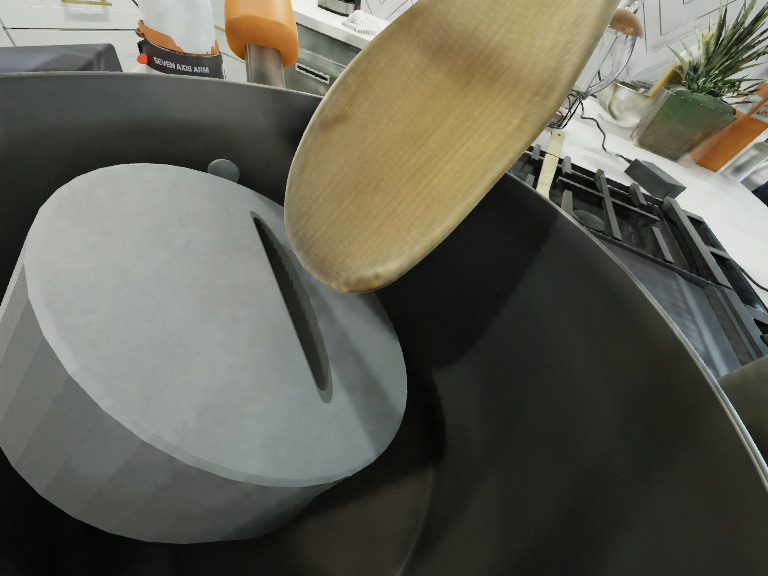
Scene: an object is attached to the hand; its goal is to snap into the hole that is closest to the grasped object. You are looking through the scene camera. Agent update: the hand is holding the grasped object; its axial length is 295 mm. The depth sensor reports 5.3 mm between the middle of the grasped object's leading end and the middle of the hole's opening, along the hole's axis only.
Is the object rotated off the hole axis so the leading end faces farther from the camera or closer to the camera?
Closer
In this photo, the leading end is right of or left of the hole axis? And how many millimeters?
3.9 mm left
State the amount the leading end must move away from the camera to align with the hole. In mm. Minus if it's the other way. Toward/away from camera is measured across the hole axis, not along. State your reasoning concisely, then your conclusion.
Leading end at (302, 260), hole at (293, 290)
Gap along the axis ≈ 5.3 mm
Pushed straight in, it lands at (291, 272)
Its miss has a component of 13.4 px farther from the camera
Scale that way ≈ 1.89 px/mm
Offset = 13.4 / 1.89 = 7.1 mm
=> -7.1
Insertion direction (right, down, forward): [-0.70, 0.62, 0.35]
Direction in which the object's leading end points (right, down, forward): [-0.67, 0.70, 0.24]
